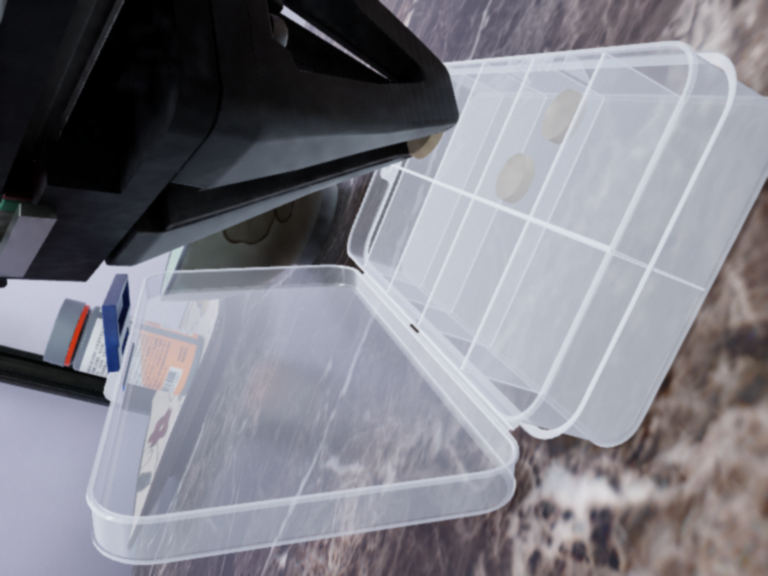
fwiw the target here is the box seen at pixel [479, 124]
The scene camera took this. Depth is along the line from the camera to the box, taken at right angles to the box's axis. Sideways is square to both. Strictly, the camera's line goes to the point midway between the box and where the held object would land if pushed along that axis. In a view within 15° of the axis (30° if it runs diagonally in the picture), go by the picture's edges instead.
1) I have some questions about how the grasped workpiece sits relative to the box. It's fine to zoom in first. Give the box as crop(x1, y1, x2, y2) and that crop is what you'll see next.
crop(320, 0, 570, 250)
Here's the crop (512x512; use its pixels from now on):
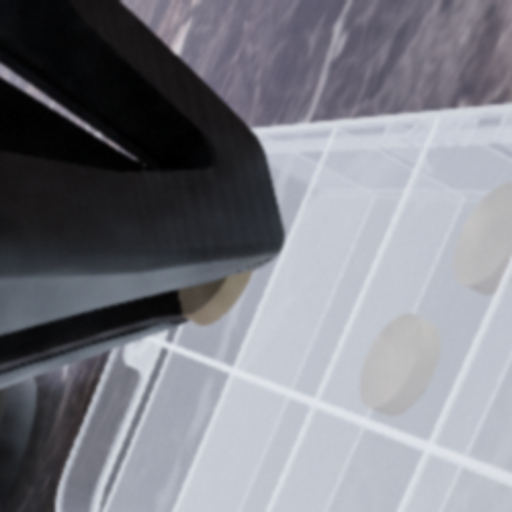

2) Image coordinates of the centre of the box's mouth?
(326, 255)

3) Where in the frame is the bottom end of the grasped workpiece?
(232, 286)

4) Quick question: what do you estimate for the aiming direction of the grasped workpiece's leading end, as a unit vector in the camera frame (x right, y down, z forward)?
[0.79, 0.37, 0.49]

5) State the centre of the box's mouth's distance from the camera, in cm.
15.5 cm

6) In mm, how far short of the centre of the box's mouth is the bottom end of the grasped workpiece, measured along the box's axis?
3 mm

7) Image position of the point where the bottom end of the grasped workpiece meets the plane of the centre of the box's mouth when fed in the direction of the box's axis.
(256, 297)

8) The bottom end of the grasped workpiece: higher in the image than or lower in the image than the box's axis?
lower

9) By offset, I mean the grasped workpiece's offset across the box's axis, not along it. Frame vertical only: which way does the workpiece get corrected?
Toward the top

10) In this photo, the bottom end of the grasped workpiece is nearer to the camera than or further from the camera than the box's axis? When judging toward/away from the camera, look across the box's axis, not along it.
further

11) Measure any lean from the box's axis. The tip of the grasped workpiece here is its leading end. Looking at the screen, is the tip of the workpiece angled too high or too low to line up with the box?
Too low

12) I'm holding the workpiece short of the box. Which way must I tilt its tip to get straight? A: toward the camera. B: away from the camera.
A

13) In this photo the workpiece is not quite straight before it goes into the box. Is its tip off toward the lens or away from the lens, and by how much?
Away from the lens, 7°
